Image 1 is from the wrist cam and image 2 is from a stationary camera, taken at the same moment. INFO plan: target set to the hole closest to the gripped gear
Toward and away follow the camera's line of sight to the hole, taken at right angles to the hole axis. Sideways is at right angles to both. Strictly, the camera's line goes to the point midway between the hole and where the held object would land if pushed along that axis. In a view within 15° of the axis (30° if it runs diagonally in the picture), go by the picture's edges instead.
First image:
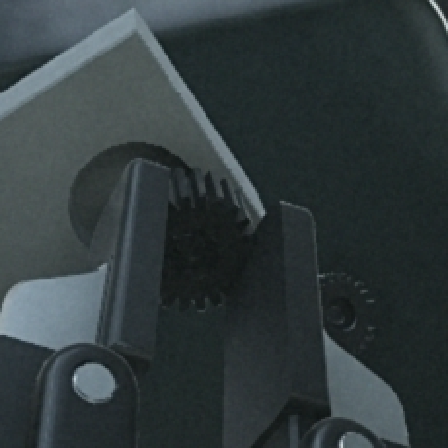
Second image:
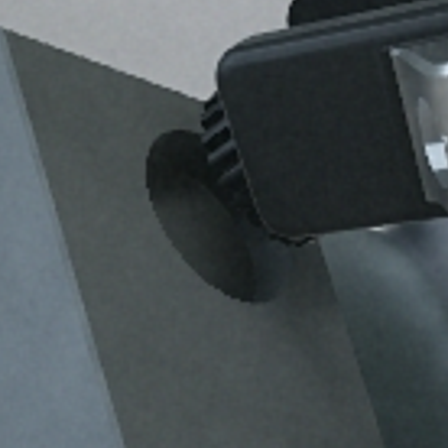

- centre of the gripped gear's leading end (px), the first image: (186, 223)
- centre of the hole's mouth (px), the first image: (135, 206)
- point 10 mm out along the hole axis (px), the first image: (136, 229)
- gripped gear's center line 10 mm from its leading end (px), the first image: (191, 249)
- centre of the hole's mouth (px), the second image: (223, 217)
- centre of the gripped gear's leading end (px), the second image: (261, 171)
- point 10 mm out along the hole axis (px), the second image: (277, 177)
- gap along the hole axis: 2.9 mm
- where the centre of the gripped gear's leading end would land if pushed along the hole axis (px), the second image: (246, 183)
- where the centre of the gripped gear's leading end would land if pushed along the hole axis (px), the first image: (185, 216)

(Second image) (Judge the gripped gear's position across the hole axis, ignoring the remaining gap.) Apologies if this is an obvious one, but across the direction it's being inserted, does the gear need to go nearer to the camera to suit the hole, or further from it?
nearer

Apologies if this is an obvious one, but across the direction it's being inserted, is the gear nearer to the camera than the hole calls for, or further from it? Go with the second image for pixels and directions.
further

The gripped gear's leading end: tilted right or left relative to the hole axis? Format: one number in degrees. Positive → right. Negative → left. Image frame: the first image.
-1
